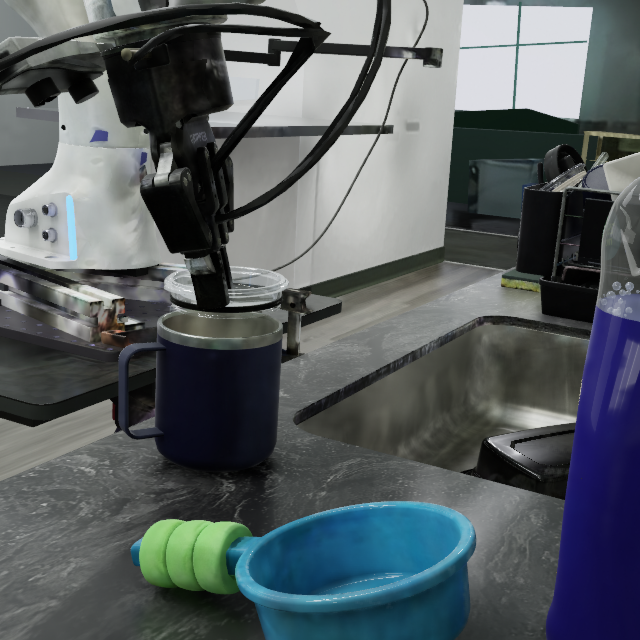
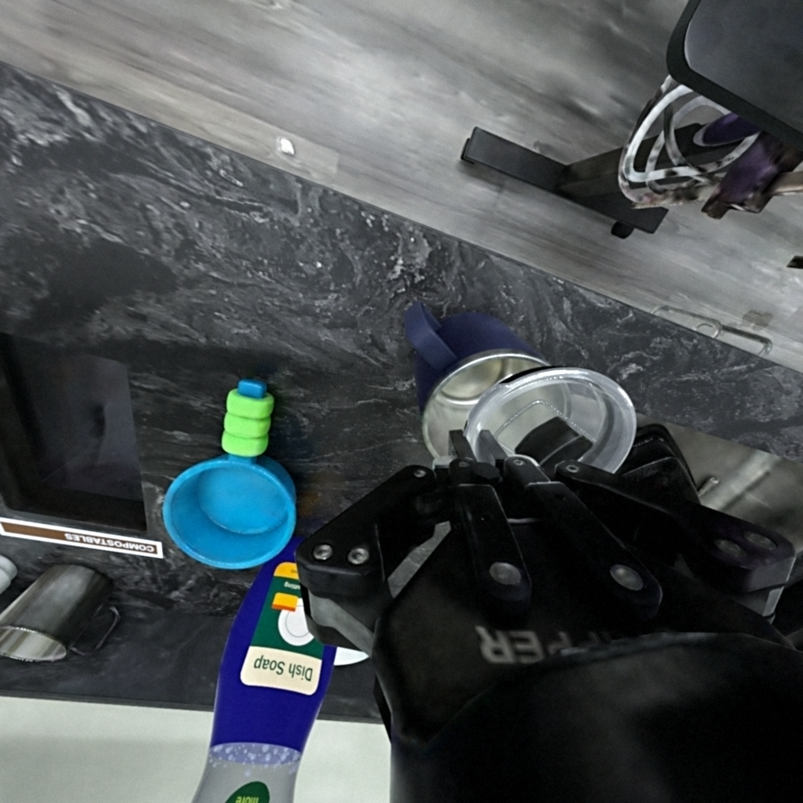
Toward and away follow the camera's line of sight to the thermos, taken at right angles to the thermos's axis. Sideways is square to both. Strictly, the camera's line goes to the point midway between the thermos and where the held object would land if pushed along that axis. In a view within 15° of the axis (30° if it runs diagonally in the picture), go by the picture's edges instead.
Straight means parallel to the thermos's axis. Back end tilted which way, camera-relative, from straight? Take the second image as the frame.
Toward the camera.
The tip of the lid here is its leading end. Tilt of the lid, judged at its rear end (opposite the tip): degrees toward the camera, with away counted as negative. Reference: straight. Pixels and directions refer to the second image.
2°
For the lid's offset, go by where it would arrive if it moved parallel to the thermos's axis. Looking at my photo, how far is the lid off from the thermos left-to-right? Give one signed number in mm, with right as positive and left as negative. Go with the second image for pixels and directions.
+16.0 mm
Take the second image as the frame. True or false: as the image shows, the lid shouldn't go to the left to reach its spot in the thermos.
False
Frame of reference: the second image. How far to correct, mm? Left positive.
16.0 mm
